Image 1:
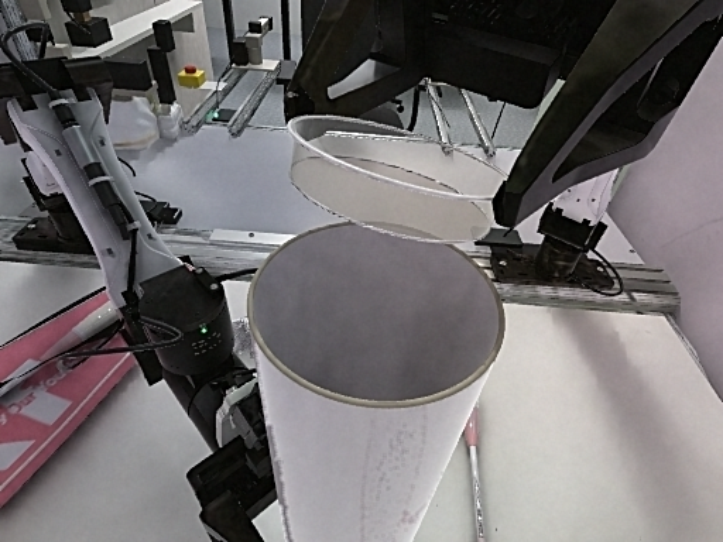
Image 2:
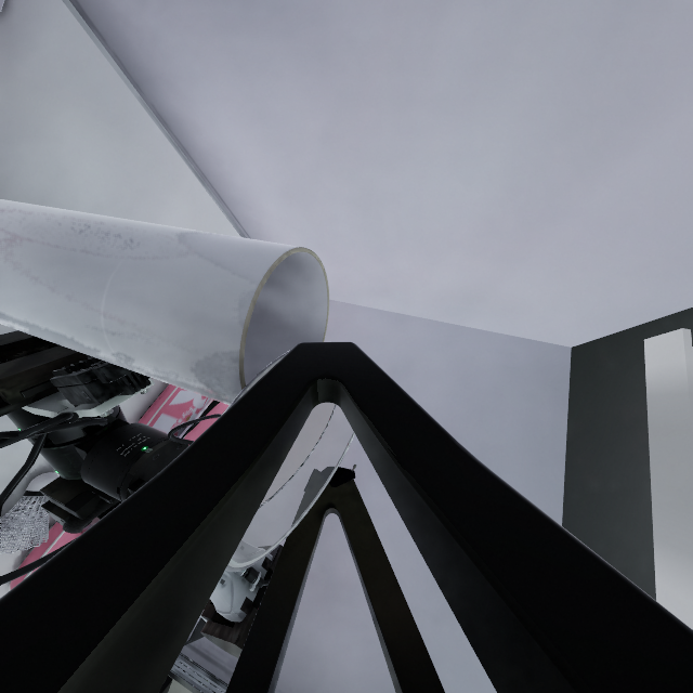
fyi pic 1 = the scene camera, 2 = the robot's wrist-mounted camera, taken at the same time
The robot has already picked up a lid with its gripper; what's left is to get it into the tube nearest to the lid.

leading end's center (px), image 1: (391, 193)
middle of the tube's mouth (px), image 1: (377, 292)
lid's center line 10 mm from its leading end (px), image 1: (400, 161)
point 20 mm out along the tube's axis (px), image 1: (385, 229)
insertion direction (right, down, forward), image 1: [-0.07, 0.75, 0.66]
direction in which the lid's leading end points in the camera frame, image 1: [-0.24, 0.84, 0.48]
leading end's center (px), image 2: (290, 426)
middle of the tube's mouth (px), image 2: (298, 335)
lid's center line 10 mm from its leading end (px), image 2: (313, 442)
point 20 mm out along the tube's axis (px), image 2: (346, 347)
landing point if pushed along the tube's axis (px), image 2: (264, 417)
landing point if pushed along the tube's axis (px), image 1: (387, 222)
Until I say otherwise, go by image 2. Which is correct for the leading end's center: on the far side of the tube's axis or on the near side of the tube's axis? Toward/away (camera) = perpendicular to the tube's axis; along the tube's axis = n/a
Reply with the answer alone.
near side
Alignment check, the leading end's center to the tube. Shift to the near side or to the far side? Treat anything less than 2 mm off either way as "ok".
far side
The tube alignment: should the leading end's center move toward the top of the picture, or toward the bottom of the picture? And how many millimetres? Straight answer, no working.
32.1 mm up
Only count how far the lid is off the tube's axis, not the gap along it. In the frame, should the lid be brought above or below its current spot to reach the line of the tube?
Above
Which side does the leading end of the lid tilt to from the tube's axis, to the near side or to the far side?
far side
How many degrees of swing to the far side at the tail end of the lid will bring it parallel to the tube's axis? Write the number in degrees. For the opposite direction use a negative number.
10
